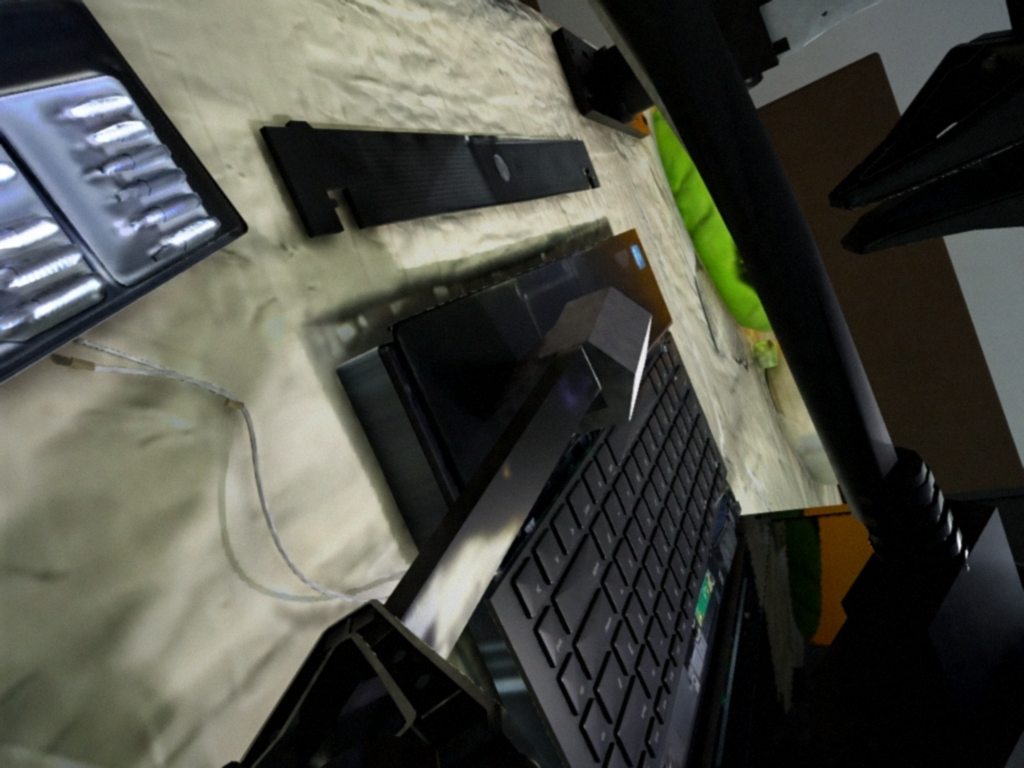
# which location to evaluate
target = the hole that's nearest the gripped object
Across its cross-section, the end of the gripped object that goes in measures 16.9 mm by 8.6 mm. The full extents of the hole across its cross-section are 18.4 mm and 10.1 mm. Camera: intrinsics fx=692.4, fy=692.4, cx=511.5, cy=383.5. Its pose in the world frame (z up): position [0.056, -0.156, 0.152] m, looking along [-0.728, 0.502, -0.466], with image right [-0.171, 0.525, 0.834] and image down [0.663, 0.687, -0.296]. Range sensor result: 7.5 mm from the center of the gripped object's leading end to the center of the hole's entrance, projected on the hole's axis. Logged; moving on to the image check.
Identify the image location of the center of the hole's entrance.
(584, 389)

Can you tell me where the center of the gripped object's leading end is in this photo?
(581, 369)

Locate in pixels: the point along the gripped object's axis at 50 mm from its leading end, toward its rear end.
(515, 474)

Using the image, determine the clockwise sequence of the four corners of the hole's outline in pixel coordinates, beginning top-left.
(558, 371), (585, 362), (609, 407), (582, 415)

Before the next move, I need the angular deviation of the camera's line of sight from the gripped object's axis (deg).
41 degrees

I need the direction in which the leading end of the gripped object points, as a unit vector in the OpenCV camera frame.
[0.42, -0.58, 0.70]

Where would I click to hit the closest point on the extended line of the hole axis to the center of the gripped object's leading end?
(579, 401)

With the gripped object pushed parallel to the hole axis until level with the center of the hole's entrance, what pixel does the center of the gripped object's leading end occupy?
(585, 358)

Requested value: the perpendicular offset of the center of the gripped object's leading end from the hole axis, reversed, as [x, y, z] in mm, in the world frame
[2.2, 10.5, -5.9]

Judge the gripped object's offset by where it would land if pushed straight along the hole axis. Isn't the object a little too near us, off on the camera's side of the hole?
Yes

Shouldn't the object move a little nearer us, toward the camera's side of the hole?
No

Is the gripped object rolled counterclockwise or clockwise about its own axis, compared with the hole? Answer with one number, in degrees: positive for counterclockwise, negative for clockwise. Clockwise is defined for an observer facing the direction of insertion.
-1

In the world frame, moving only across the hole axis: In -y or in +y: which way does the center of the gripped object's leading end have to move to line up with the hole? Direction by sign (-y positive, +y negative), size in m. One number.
-0.010

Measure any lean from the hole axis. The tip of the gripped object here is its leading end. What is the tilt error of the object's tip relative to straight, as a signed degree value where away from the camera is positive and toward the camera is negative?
-9°

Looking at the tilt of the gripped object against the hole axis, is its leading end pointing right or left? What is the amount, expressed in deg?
Right, 7 degrees

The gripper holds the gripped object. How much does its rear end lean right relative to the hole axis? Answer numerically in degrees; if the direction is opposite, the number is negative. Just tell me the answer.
-7

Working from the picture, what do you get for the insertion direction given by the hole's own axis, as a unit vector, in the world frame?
[-0.98, 0.21, 0.00]

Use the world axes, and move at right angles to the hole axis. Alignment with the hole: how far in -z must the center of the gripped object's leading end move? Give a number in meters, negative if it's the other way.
0.006
